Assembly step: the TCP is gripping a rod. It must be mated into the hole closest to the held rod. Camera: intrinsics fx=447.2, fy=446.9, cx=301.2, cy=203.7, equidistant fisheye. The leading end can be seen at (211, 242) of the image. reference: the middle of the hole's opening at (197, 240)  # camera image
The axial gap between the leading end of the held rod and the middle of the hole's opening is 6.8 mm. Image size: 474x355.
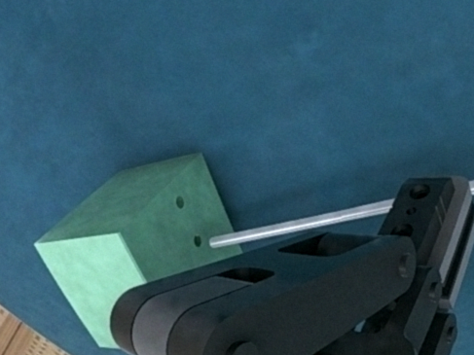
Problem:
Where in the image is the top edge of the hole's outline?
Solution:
(196, 234)
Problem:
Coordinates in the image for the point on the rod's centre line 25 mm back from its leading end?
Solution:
(262, 232)
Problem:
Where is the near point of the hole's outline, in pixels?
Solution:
(194, 241)
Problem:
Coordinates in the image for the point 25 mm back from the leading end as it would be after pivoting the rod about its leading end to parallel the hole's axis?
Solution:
(265, 237)
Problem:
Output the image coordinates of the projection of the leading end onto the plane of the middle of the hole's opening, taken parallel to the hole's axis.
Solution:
(198, 244)
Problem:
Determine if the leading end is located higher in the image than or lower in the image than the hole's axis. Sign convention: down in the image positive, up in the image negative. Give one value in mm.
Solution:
1.5
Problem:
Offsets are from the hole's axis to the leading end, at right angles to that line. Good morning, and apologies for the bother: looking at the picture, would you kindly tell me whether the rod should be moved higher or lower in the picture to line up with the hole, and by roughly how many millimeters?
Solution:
Higher, by 1.5 mm
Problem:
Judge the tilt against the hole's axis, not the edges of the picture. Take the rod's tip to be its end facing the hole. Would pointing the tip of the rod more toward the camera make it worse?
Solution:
No
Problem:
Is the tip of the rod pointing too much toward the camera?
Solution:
No
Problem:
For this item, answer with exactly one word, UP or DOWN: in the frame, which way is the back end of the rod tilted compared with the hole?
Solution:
UP
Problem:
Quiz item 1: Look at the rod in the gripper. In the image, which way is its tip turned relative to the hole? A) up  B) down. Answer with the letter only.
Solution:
B
